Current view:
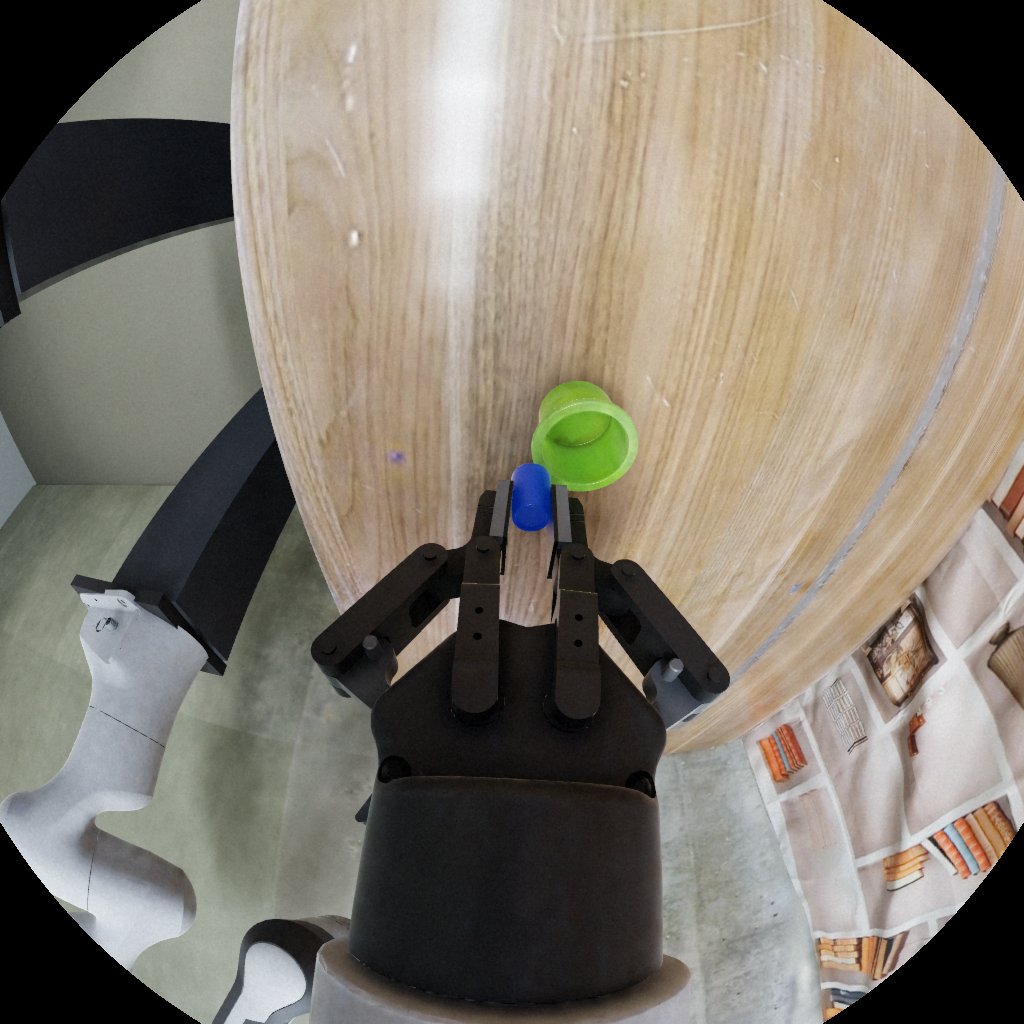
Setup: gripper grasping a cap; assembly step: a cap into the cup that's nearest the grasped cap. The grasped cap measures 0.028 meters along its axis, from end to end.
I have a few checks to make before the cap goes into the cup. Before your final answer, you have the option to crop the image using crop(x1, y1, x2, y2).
crop(370, 330, 700, 660)
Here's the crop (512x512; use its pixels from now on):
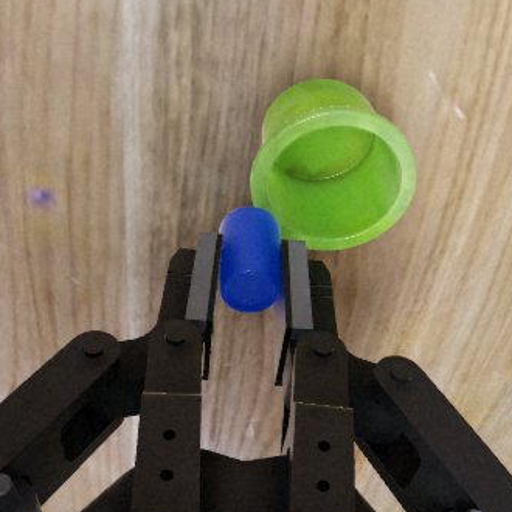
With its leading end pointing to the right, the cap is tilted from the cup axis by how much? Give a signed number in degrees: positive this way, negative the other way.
3
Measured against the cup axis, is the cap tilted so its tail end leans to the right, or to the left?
left
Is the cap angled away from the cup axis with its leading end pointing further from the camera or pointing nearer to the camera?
further
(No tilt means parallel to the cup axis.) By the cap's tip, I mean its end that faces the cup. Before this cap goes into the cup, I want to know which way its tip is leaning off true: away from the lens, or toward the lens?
Away from the lens
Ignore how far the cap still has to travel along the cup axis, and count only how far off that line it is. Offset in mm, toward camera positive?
-6.1 mm
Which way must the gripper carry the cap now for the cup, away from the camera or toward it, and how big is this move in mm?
Toward the camera, 6.1 mm.
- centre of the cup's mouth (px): (335, 186)
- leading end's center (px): (249, 230)
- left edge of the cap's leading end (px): (220, 235)
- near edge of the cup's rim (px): (327, 127)
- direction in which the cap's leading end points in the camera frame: [0.04, -0.66, 0.75]
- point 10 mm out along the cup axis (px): (340, 205)
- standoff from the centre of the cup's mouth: 6.6 mm
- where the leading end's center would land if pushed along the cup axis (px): (248, 217)
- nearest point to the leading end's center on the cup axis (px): (338, 199)
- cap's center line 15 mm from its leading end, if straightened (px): (252, 263)
